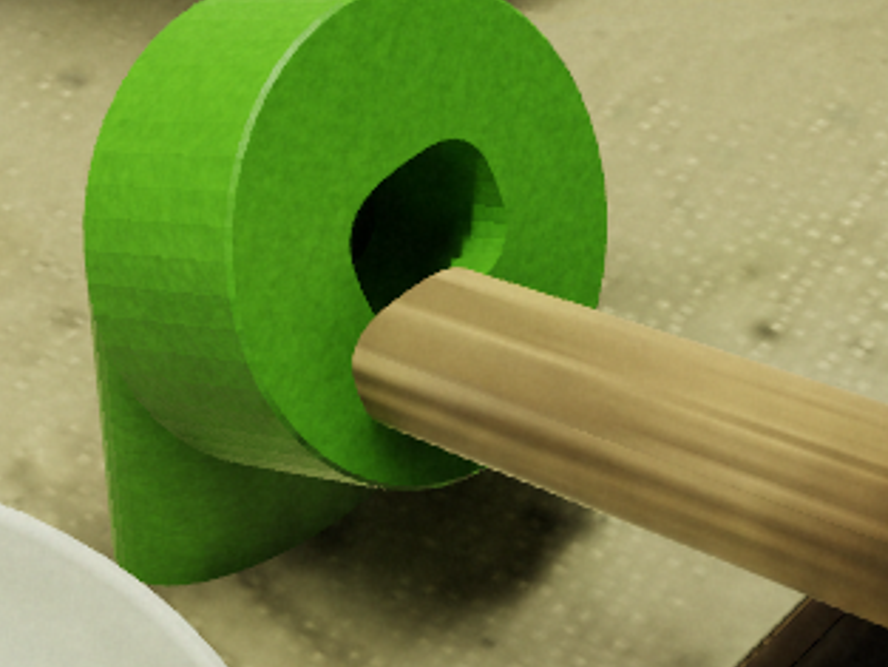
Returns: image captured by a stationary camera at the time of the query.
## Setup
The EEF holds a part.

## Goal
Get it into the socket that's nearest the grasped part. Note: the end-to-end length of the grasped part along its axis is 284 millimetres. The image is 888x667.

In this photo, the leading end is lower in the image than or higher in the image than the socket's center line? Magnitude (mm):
13.8 mm lower
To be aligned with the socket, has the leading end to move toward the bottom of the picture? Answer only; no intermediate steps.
no
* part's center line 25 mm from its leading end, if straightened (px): [569, 362]
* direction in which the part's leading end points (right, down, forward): [-0.58, -0.18, 0.79]
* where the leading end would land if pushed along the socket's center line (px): [394, 342]
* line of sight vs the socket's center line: 42°
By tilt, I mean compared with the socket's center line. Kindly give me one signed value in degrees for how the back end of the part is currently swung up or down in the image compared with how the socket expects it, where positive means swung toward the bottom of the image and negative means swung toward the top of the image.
+9°
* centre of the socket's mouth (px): [429, 233]
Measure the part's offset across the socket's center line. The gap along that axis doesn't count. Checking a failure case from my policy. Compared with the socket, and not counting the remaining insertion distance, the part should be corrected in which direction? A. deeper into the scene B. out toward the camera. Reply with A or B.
A
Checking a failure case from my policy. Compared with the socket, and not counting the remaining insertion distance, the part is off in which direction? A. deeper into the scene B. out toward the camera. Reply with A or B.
B
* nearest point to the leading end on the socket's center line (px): [458, 235]
